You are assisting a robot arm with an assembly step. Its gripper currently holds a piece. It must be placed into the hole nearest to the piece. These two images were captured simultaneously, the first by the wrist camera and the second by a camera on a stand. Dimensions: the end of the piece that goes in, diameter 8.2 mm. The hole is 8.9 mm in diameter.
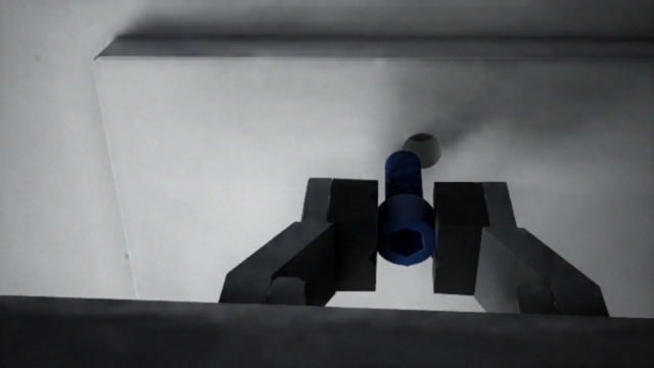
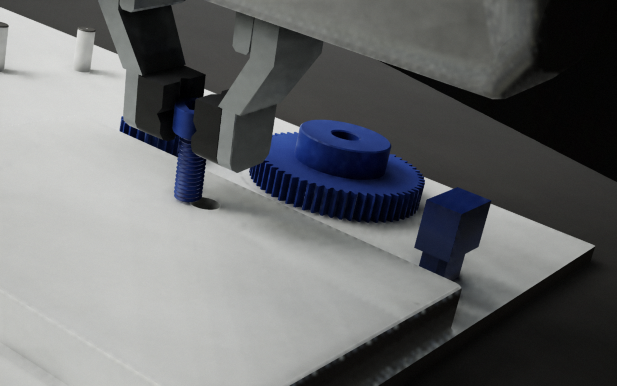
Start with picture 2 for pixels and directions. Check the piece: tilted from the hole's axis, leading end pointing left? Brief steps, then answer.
Leading end at [187, 196]
20 mm back along its center line: [194, 133]
If it were straight, that would be at [198, 131]
The difference has a component of 3.6 px left
At about 3.54 px/mm, that's 3.6 / 3.54 = 1.0 mm
Its rear end leans asin(1.0 / 20) = 3° that way, so its leading end points right
Answer: No

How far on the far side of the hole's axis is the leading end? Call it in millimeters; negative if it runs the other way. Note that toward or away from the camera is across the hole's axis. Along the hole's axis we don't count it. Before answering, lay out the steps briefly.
Picture 2: leading end at [187, 196], hole at [204, 203]
Picture 1: leading end at [402, 163], hole at [422, 151]
Let g be the gap along the axis, d the offset away from picture 2's camera, and s the offset to the right in picture 2
s ≈ -5.2 mm
In picture 2 it looks 1.1 mm out along the axis: 0.93 g + 0.37 d = 1.1
In picture 1 it looks 2.6 mm out along the axis: 0.45 g - 0.76 d - 0.46 s = 2.6
Solving: g = 1.0 mm, d = 0.3 mm
Answer: 0.3

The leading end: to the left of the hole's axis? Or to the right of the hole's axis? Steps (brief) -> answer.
Leading end at [187, 196], hole at [204, 203]
Gap along the axis ≈ 1.1 mm
Pushed straight in, it lands at [187, 199]
Its miss has a component of 18.0 px left
Scale that way ≈ 3.44 px/mm
Offset = 18.0 / 3.44 = 5.2 mm
Answer: Left

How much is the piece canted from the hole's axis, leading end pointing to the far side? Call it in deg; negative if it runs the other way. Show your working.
Leading end at [187, 196]
20 mm back along its center line: [194, 133]
If it were straight, that would be at [198, 131]
The difference has a component of 1.9 px to the near side
At about 1.07 px/mm, that's 1.9 / 1.07 = 1.8 mm
Its rear end leans asin(1.8 / 20) = 5° that way, so its leading end points to the far side
Answer: 5

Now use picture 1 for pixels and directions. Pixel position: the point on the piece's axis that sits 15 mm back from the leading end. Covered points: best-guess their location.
[404, 202]

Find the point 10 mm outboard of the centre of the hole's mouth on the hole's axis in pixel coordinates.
[423, 172]

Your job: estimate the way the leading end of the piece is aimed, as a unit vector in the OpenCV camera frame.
[0.06, -0.58, 0.81]

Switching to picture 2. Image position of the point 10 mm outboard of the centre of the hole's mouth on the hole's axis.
[210, 171]

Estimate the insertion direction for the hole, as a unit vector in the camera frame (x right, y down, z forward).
[-0.20, 0.92, 0.34]

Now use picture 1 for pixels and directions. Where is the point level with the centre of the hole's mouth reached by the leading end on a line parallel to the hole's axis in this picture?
[402, 161]
